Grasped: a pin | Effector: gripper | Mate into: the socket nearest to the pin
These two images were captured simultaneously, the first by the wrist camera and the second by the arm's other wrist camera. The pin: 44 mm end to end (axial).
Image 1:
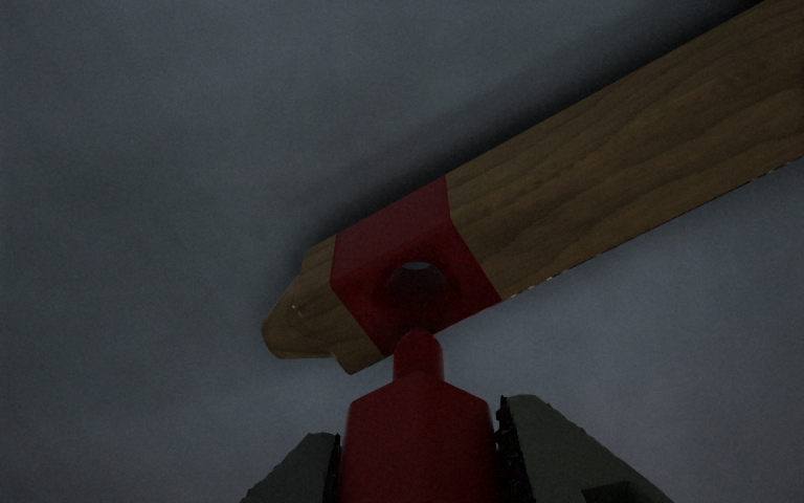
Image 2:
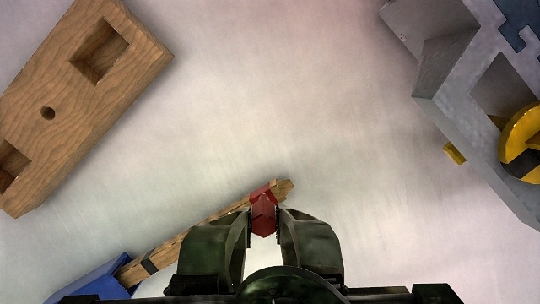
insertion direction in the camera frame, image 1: [0.00, -0.50, 0.87]
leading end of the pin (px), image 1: [418, 335]
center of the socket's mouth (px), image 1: [417, 294]
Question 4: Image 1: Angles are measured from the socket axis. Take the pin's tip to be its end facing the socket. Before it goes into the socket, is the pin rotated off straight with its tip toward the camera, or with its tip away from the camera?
It's rotated with its tip away from the camera.
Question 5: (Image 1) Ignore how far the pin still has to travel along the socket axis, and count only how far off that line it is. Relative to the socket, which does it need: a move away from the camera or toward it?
toward
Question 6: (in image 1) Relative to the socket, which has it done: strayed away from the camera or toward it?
away
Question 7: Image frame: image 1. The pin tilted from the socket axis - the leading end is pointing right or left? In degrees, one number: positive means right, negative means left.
1
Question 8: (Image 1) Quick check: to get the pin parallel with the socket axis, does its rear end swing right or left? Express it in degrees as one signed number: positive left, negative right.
-1
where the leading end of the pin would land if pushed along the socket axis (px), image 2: [263, 194]
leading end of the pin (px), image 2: [263, 194]
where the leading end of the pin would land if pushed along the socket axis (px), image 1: [418, 333]
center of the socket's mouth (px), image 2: [264, 202]
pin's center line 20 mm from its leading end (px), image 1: [418, 421]
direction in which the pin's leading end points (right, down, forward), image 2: [-0.02, -0.32, 0.95]
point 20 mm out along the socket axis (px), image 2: [263, 213]
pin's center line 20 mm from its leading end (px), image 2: [263, 207]
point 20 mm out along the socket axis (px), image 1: [420, 386]
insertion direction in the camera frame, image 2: [0.00, -0.25, 0.97]
